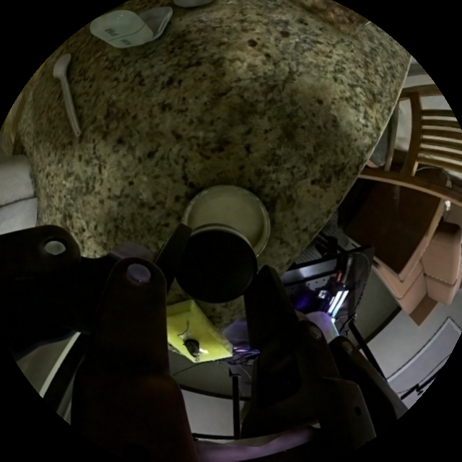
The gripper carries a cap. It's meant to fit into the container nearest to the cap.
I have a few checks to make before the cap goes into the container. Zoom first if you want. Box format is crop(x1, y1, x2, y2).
crop(80, 120, 290, 330)
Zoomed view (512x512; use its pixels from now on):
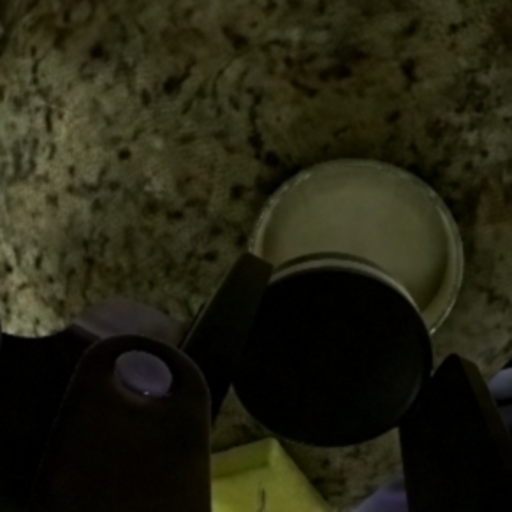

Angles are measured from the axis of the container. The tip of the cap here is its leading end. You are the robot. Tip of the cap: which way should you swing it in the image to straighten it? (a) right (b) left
a

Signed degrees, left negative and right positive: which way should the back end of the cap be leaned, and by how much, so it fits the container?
-6°

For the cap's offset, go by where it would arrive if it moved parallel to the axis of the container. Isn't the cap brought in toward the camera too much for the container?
Yes

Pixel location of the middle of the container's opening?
[354, 270]

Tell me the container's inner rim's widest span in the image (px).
207

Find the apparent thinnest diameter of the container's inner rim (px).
194

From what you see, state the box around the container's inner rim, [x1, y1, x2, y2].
[251, 165, 457, 360]

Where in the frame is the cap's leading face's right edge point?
[418, 342]

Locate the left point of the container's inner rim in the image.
[250, 262]

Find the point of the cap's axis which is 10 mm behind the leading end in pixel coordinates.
[330, 363]

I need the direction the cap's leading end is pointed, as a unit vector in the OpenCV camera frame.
[-0.12, -0.32, 0.94]

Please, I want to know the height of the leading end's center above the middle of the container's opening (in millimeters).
52.1

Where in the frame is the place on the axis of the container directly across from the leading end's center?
[351, 352]

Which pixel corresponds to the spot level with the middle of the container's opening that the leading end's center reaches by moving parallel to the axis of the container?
[339, 261]

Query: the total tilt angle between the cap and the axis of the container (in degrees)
6
